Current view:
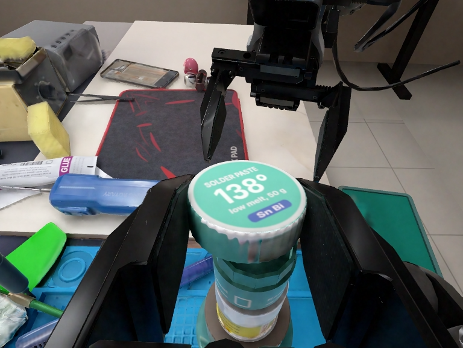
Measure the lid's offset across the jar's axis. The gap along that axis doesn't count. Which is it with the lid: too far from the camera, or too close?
Too close to the camera, 3.1 mm.
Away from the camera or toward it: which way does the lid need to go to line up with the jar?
away
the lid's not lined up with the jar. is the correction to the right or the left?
to the right
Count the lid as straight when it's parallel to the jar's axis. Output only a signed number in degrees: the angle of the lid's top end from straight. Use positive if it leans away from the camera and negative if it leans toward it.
12
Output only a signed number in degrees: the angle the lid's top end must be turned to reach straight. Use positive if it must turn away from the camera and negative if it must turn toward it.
-12
